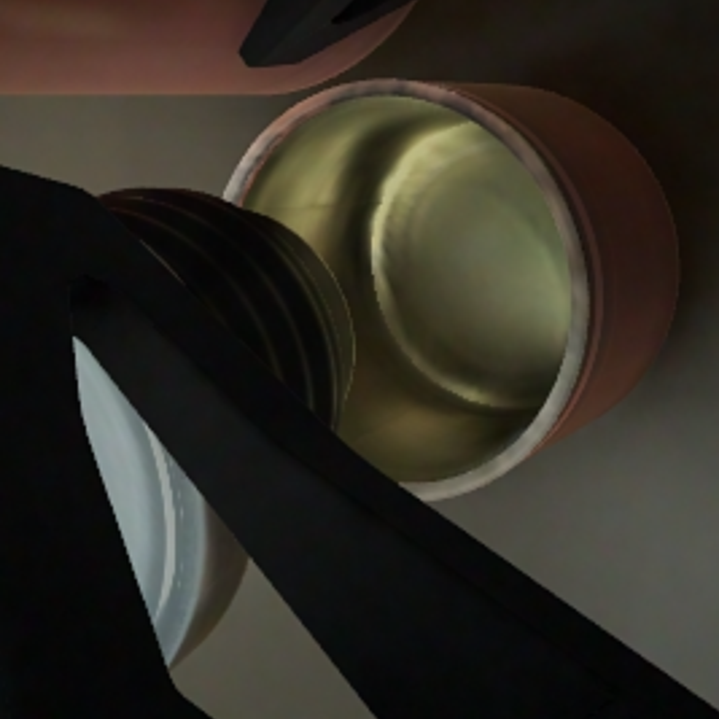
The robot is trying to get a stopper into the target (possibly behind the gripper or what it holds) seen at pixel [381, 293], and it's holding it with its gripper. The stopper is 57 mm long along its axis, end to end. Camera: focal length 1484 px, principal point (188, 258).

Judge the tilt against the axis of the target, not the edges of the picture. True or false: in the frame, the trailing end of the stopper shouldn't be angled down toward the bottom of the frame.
True
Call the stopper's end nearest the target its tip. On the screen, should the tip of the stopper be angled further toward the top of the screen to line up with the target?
No
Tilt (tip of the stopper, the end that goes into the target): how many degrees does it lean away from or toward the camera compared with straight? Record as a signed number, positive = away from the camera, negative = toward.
4°
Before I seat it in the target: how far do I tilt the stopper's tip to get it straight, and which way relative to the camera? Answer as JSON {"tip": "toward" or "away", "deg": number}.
{"tip": "toward", "deg": 4}
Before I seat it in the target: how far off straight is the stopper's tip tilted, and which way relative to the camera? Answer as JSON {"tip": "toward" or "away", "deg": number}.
{"tip": "away", "deg": 4}
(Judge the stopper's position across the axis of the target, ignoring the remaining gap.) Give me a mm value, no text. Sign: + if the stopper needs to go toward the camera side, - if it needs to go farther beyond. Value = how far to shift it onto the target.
-5.2
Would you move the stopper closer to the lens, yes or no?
No
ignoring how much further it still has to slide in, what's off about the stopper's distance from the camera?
it's too close
